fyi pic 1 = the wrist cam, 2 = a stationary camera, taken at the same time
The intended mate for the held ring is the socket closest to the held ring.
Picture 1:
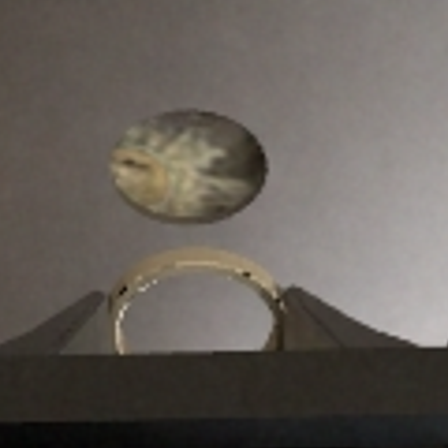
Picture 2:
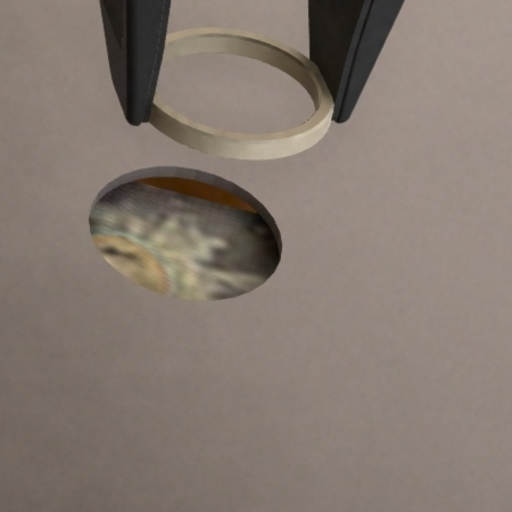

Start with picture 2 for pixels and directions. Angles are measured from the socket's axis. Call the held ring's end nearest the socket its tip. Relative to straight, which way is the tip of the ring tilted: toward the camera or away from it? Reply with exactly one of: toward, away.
toward
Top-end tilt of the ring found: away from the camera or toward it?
The top end is tilted 5.9° away from the camera.
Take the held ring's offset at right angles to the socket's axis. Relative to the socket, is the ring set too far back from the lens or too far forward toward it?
Too far forward toward the lens, 2.2 mm.
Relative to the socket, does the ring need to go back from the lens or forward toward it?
Back from the lens, 2.2 mm.
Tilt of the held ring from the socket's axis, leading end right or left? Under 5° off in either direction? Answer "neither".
neither
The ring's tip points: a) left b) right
b
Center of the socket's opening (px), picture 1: (188, 170)
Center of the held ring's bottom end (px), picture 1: (196, 318)
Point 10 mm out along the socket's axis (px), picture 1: (189, 211)
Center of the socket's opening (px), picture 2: (185, 232)
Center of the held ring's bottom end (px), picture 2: (231, 101)
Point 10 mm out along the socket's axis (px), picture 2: (197, 185)
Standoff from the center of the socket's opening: 29.4 mm
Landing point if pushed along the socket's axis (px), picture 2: (194, 244)
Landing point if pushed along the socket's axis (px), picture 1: (192, 180)
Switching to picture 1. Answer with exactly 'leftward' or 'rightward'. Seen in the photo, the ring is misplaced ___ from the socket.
rightward
